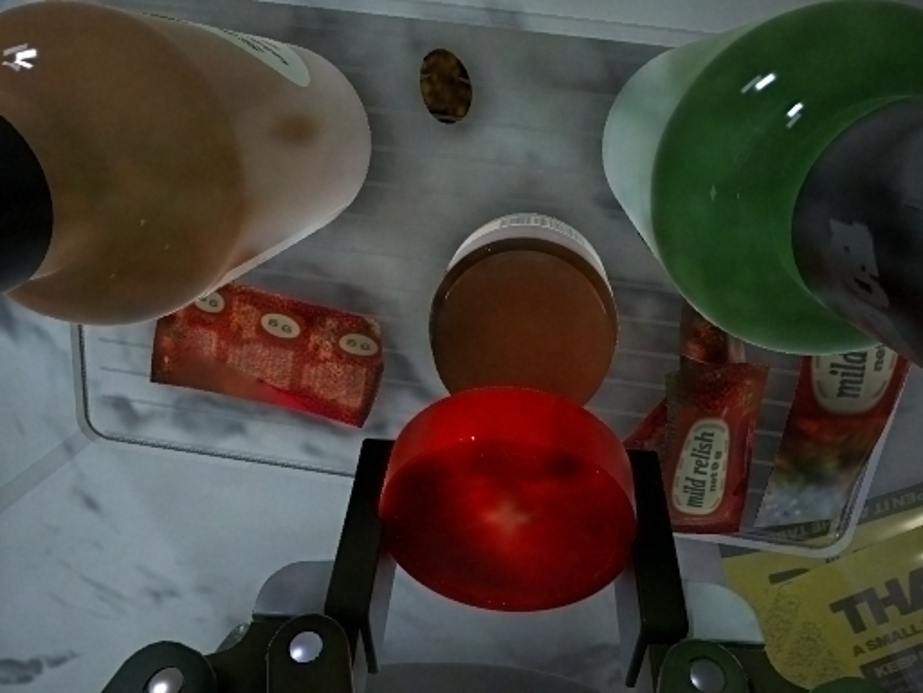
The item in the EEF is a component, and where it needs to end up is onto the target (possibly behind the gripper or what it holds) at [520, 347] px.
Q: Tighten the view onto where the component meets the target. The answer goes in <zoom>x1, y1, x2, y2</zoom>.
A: <zoom>260, 140, 780, 660</zoom>
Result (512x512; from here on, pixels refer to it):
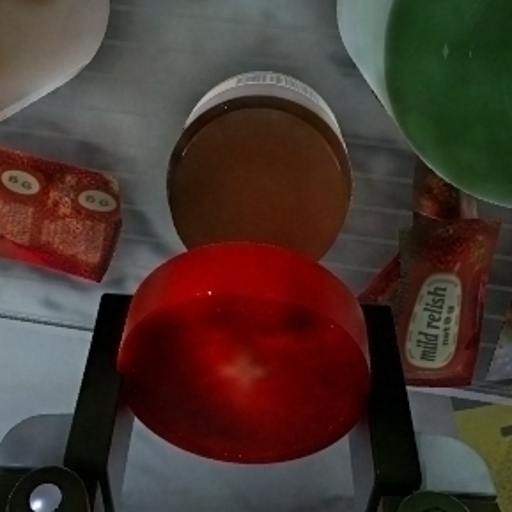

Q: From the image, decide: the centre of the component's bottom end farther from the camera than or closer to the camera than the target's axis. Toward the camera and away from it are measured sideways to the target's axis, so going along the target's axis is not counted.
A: Farther

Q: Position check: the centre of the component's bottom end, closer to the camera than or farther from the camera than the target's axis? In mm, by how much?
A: 14 mm farther
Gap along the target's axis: 34 mm

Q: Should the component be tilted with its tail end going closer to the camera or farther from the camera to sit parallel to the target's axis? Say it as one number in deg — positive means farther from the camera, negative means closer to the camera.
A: -16

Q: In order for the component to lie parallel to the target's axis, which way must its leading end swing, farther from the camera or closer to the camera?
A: Farther
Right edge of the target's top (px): (345, 211)
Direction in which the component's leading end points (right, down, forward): [0.11, -0.57, 0.81]
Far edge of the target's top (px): (249, 283)
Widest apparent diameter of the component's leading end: 239 px
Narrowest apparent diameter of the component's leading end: 170 px
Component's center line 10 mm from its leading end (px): (242, 376)

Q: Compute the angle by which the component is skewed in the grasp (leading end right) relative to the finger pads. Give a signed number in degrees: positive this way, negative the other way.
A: +2
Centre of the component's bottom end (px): (245, 335)
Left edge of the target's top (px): (168, 195)
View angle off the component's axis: 45°
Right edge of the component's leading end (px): (365, 347)
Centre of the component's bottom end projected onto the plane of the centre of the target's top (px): (251, 261)
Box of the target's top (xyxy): [170, 117, 346, 283]
